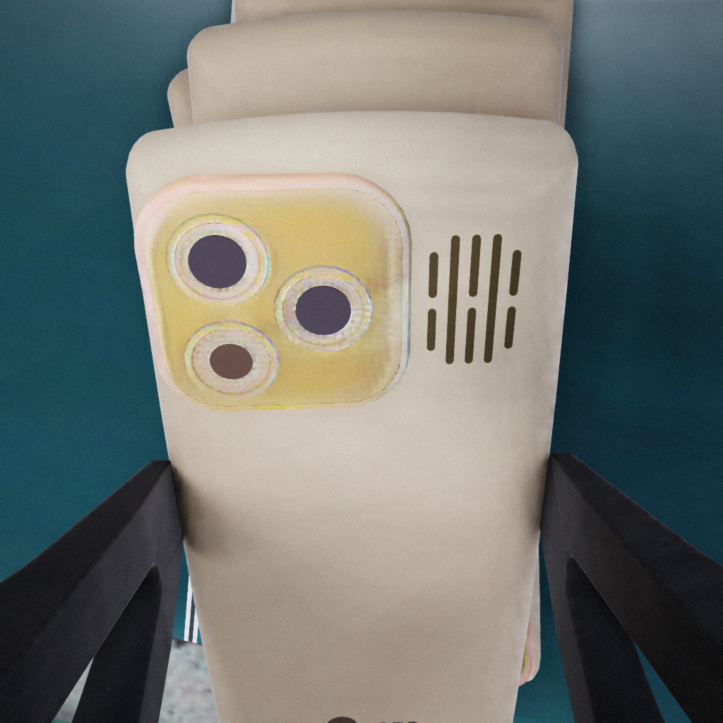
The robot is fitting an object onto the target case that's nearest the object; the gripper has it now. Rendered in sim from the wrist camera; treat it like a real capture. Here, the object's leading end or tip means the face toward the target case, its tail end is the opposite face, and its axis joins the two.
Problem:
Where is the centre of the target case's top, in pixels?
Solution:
[373, 451]
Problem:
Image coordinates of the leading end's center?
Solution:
[361, 542]
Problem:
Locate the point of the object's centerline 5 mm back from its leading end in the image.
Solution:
[362, 566]
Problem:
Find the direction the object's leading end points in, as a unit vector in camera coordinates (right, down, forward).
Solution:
[-0.02, -0.55, 0.84]
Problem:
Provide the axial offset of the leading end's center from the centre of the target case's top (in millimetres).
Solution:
14.3 mm
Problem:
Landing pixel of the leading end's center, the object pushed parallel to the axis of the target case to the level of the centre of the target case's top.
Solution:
[373, 490]
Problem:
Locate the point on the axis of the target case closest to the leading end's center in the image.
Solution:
[361, 501]
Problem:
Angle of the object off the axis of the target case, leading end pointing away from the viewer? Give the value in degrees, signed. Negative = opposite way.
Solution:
-5
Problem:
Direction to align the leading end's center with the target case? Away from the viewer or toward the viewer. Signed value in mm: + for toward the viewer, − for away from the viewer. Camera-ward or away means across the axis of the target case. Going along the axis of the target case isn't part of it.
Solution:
+7.8
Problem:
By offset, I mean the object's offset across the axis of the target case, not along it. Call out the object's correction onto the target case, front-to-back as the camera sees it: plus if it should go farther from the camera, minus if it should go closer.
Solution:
-7.8 mm
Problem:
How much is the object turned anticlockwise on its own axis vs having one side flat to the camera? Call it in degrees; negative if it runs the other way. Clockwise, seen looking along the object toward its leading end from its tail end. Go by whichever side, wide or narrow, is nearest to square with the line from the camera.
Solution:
0
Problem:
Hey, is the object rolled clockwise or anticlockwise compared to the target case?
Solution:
Clockwise
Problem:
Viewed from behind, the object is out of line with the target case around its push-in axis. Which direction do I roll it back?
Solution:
Counterclockwise
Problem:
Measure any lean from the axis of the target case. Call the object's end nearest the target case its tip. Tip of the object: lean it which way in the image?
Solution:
Right
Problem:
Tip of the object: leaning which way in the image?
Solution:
Left
